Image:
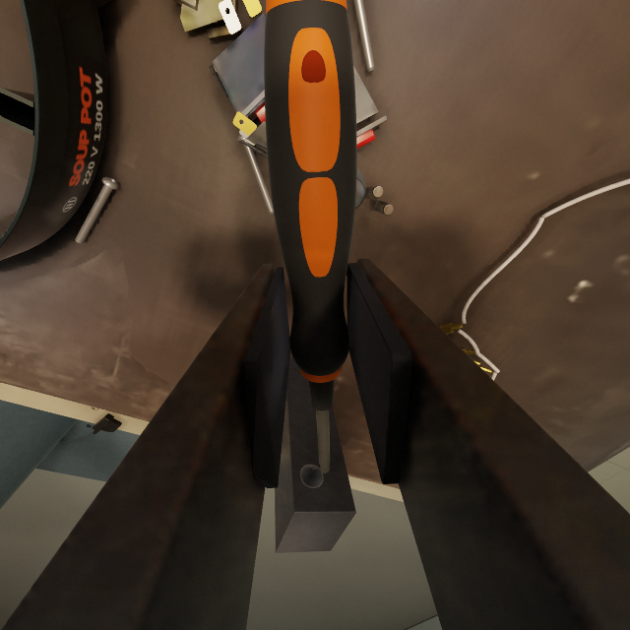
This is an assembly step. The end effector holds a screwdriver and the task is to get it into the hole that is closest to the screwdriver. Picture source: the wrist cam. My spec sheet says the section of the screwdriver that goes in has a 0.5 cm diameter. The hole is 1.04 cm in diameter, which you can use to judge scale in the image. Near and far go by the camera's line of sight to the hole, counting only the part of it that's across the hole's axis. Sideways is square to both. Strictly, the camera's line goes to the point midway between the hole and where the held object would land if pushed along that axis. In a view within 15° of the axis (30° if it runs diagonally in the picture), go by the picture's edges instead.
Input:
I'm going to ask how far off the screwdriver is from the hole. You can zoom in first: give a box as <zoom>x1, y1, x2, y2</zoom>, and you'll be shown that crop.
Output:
<zoom>270, 400, 370, 500</zoom>
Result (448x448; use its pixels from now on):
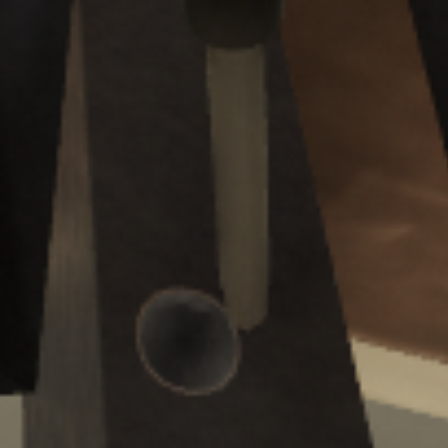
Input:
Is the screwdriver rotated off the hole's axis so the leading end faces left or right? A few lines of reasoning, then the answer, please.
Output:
Leading end at (246, 325)
30 mm back along its center line: (238, 138)
If it were straight, that would be at (338, 140)
The difference has a component of 90.6 px left
At about 11.25 px/mm, that's 90.6 / 11.25 = 8.1 mm
Its rear end leans asin(8.1 / 30) = 16° that way, so its leading end points right
=> right
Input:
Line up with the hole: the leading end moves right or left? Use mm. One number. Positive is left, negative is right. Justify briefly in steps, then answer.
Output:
Leading end at (246, 325), hole at (188, 339)
Gap along the axis ≈ 4.1 mm
Pushed straight in, it lands at (235, 347)
Its miss has a component of 46.3 px right
Scale that way ≈ 9.92 px/mm
Offset = 46.3 / 9.92 = 4.7 mm
=> 4.7
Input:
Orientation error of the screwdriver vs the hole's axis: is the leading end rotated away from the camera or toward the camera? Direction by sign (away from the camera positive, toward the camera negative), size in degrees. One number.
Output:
9
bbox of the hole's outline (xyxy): [139, 291, 235, 390]
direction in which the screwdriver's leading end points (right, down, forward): [0.04, 0.85, 0.52]
